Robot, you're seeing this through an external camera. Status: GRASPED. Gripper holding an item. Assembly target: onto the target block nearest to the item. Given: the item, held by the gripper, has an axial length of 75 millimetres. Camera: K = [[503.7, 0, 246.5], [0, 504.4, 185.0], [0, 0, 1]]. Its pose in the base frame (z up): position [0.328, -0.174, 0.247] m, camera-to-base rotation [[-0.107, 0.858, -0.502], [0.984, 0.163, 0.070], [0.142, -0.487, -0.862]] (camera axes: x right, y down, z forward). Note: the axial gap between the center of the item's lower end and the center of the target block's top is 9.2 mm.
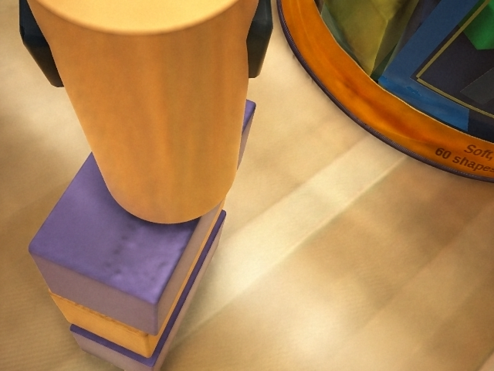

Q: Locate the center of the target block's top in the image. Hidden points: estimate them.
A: [154, 165]
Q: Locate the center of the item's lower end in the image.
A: [171, 160]
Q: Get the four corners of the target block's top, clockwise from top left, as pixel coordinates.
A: [152, 59], [258, 101], [158, 304], [24, 247]
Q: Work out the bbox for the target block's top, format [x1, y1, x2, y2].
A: [24, 59, 258, 304]
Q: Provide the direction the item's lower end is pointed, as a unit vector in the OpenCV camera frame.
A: [-0.08, 0.41, 0.91]
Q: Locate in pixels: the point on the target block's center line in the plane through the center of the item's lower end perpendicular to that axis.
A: [154, 149]
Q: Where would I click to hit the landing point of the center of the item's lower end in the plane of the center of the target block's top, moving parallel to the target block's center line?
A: [170, 176]
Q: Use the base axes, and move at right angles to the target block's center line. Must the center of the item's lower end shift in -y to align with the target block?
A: yes
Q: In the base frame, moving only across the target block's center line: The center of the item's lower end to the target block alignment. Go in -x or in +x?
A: -x
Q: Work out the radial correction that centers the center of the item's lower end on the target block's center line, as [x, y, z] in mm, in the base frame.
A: [-2.9, -5.4, 0.0]
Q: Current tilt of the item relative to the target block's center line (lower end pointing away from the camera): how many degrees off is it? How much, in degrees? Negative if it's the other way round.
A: 5
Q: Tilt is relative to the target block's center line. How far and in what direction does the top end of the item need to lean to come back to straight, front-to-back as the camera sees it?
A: 5° away from the camera
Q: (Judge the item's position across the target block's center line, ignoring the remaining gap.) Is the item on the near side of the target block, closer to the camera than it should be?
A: Yes
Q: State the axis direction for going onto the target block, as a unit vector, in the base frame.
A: [0.00, 0.00, -1.00]
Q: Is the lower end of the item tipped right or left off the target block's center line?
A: right
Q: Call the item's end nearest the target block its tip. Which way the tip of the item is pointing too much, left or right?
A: It points too much to the right.
